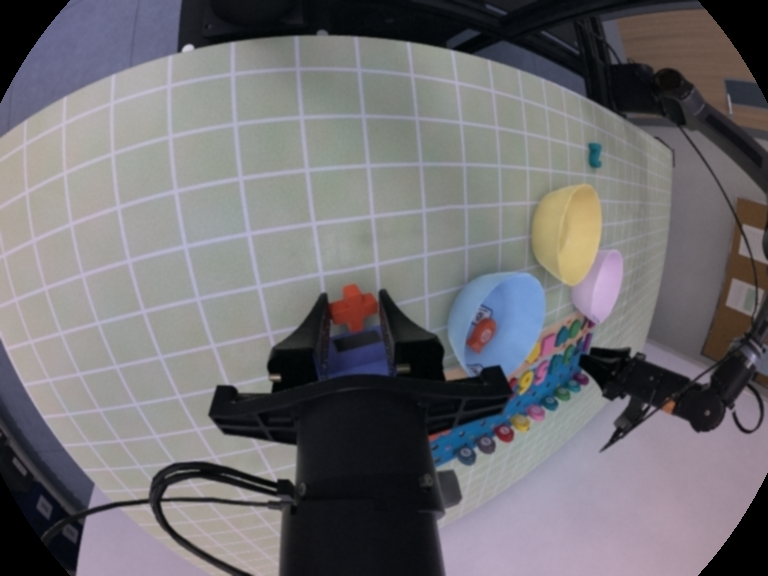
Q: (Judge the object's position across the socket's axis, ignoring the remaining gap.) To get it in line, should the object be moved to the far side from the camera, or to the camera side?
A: To the camera side, 6.7 mm.
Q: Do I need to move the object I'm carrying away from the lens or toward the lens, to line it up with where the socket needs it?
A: I need to move it toward the lens.
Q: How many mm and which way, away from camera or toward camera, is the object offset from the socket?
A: 6.7 mm away from the camera.
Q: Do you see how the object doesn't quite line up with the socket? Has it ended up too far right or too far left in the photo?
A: It's ended up too far left.
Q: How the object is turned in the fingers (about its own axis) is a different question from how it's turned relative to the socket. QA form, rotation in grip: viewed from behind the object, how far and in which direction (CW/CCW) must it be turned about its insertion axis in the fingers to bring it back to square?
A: 17° CW
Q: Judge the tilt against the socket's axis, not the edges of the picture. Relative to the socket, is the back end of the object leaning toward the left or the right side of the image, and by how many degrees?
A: Toward the left side, 4 degrees
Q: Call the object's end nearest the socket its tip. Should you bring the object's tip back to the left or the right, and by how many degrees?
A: The left, 4°
